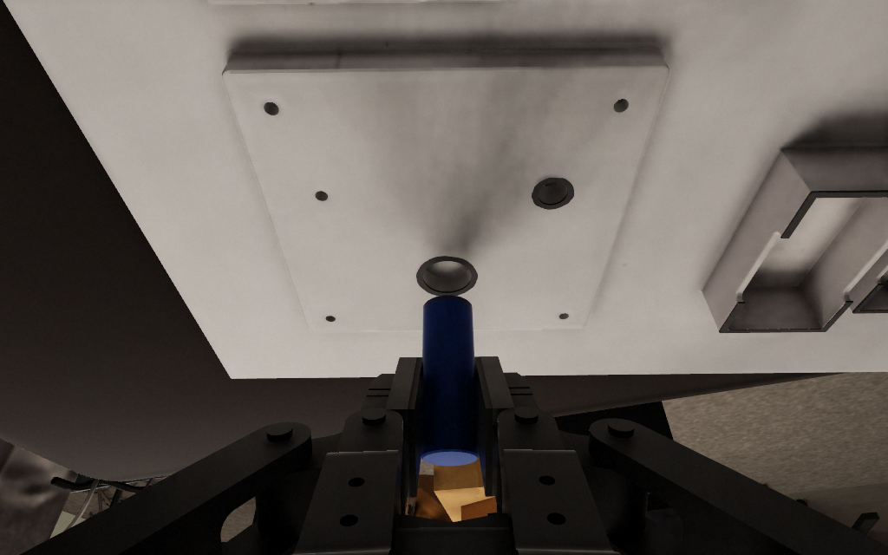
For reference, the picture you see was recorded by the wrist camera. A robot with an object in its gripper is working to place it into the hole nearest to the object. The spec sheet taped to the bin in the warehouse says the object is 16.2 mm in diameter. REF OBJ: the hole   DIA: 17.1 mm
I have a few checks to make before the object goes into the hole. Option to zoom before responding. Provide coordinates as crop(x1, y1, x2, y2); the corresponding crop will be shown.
crop(310, 150, 610, 450)
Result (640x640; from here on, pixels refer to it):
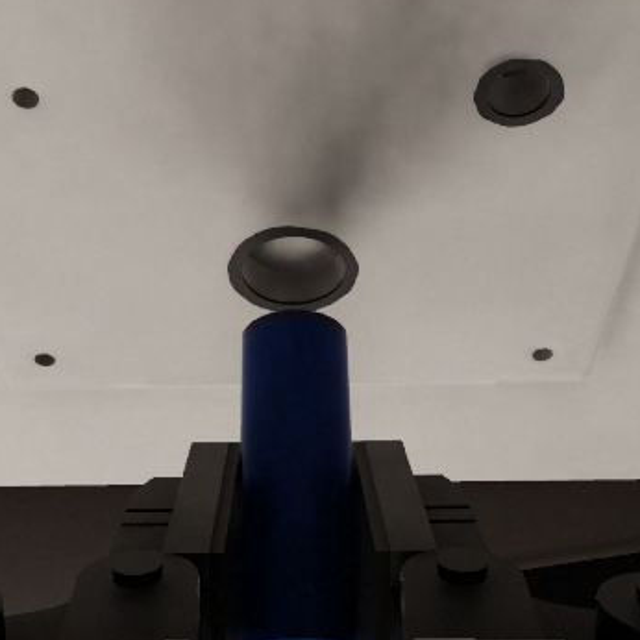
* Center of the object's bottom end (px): [294, 334]
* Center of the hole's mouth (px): [293, 272]
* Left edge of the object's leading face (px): [242, 335]
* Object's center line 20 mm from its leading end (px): [296, 454]
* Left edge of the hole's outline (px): [241, 272]
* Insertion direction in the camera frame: [-0.01, -0.75, 0.66]
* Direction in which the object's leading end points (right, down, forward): [-0.01, -0.83, 0.55]
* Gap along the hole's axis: 16 mm
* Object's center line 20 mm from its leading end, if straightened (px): [296, 445]
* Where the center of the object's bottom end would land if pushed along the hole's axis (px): [293, 259]
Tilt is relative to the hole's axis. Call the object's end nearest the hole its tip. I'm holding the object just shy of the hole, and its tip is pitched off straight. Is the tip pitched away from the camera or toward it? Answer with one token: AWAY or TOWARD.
TOWARD
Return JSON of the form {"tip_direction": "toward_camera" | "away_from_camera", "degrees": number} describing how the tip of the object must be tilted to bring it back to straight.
{"tip_direction": "away_from_camera", "degrees": 7.8}
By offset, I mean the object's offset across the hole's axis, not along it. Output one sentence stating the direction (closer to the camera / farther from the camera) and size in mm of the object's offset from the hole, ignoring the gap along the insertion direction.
The object is 3 mm closer to the camera.
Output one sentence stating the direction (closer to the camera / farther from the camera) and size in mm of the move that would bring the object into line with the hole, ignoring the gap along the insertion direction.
Move it 3 mm farther from the camera.
